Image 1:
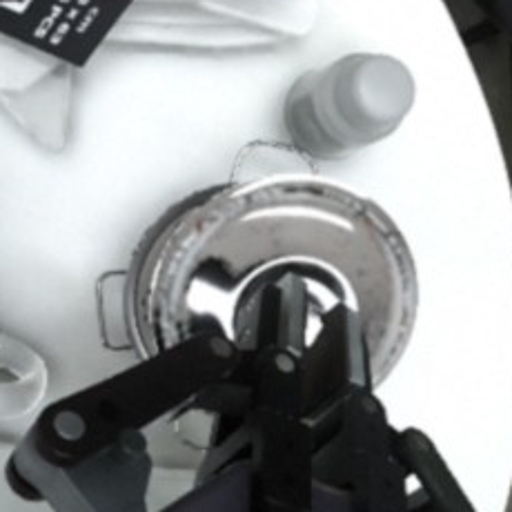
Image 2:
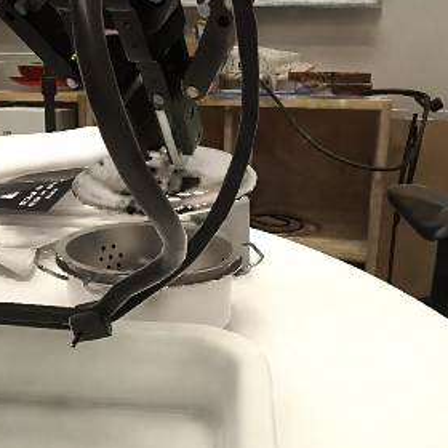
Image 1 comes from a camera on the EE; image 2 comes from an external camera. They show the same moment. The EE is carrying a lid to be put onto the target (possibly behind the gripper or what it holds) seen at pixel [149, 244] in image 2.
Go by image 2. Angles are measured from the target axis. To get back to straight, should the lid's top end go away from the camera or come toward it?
Away

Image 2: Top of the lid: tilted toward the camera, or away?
Toward

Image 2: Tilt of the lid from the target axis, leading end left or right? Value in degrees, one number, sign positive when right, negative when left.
+4

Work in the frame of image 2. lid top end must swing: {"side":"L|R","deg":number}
{"side":"R","deg":4}

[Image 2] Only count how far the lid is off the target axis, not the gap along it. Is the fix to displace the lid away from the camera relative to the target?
No

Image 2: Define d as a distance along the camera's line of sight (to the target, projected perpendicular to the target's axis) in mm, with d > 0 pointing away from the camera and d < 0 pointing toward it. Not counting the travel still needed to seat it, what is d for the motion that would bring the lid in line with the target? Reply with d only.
-3
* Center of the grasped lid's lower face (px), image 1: [289, 309]
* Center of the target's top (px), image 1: [248, 304]
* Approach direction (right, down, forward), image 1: [-0.30, 0.16, 0.94]
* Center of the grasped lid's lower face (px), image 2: [164, 180]
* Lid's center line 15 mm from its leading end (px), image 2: [163, 153]
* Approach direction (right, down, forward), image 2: [-0.02, 0.96, 0.27]
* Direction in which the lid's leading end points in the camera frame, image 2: [0.04, 0.90, 0.44]
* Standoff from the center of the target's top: 34 mm
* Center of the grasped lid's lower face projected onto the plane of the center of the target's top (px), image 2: [164, 242]
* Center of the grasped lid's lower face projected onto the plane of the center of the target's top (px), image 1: [266, 295]
